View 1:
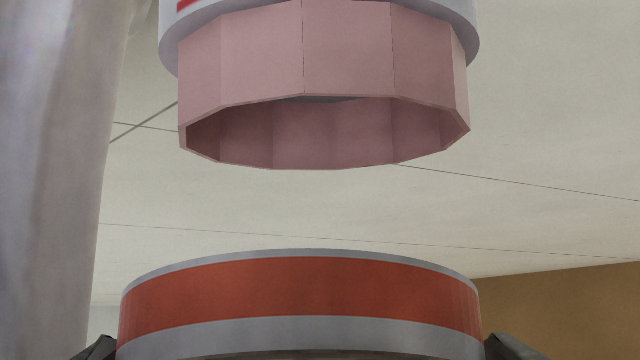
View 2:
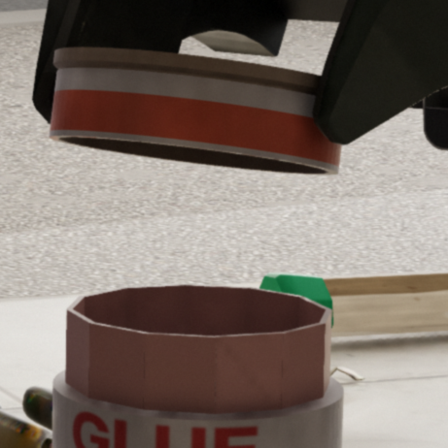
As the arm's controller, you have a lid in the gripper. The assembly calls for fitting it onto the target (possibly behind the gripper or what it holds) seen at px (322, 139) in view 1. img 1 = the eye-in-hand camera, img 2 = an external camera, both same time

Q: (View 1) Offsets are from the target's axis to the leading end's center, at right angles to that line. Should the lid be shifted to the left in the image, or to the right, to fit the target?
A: It should be shifted to the right.
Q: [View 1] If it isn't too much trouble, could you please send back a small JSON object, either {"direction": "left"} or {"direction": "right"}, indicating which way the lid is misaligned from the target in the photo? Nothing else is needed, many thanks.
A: {"direction": "left"}
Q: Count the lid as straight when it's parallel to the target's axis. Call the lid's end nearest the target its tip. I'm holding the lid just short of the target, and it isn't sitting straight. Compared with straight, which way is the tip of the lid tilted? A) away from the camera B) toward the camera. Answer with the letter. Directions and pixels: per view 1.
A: A
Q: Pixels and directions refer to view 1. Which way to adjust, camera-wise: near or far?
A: Far.
